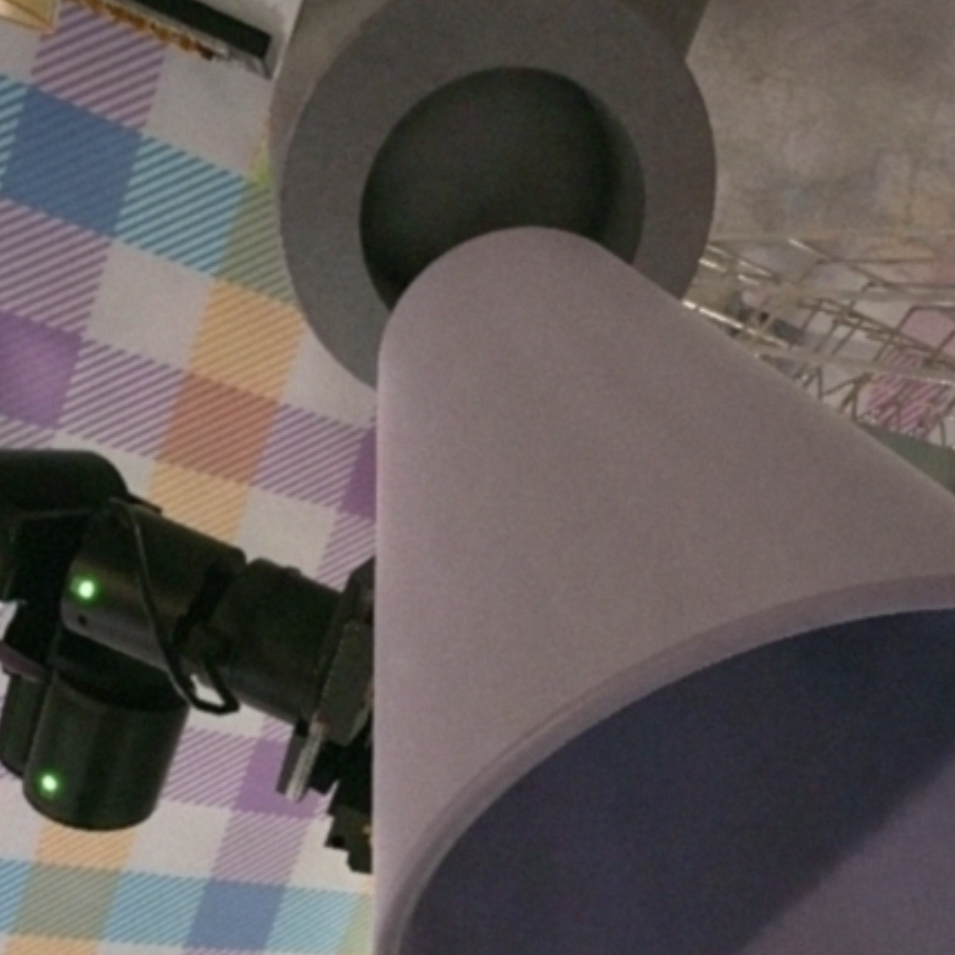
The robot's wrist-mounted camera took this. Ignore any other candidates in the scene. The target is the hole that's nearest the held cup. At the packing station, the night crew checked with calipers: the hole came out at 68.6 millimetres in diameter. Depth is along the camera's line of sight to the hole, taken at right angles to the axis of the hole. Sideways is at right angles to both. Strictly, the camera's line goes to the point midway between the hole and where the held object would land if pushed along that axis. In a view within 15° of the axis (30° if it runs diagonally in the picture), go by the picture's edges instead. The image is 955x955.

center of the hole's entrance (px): (506, 227)
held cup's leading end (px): (518, 364)
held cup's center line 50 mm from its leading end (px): (581, 492)
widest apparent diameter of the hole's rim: 301 px
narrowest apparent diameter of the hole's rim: 276 px
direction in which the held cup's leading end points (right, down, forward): [-0.22, -0.59, 0.78]
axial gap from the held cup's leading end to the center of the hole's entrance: 33.4 mm
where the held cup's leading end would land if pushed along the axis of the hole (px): (485, 300)
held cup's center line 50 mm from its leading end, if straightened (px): (586, 498)
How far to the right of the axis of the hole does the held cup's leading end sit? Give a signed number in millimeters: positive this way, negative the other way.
-13.1
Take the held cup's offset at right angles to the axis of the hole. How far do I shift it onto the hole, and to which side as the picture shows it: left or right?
13.1 mm to the right
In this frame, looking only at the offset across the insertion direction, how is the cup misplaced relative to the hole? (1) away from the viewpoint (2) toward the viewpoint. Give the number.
1
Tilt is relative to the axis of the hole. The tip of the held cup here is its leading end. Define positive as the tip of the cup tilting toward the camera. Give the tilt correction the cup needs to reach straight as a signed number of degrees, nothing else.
2
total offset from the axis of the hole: 18.6 mm
